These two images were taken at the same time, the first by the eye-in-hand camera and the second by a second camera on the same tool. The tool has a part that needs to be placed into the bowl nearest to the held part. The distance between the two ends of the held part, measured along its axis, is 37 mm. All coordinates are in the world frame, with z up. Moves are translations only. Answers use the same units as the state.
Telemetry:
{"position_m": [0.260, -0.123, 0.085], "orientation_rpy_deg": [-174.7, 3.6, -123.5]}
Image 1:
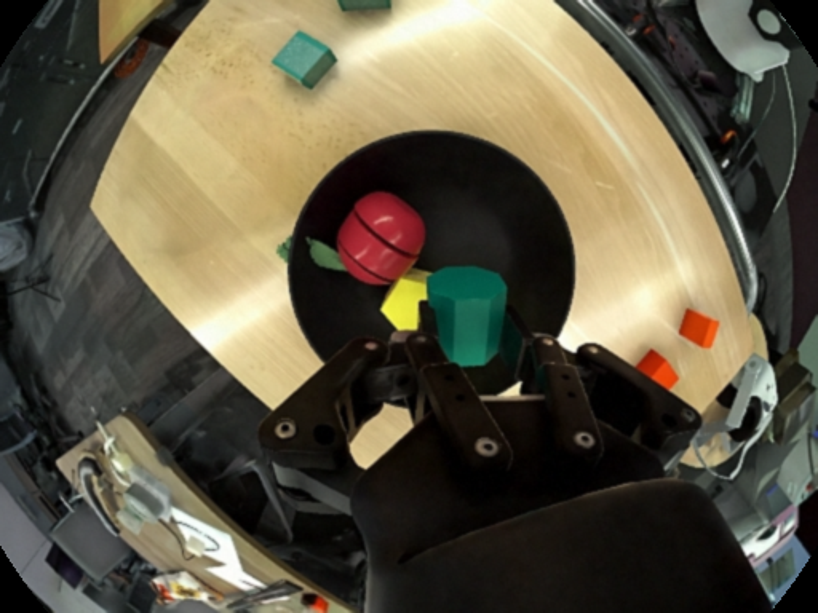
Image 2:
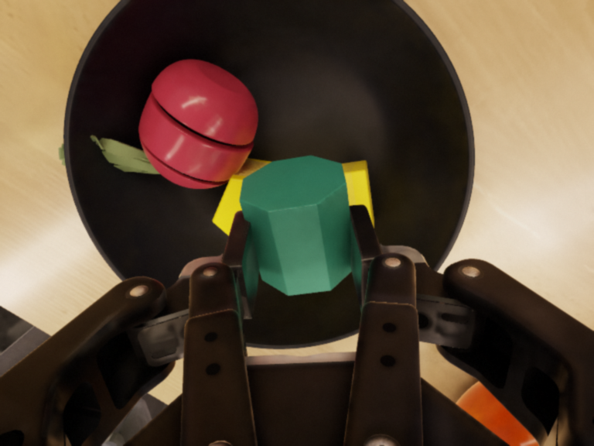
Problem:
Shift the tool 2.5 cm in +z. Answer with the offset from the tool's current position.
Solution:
[0.000, 0.000, 0.025]
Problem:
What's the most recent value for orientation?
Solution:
[-174.7, 3.6, -123.5]
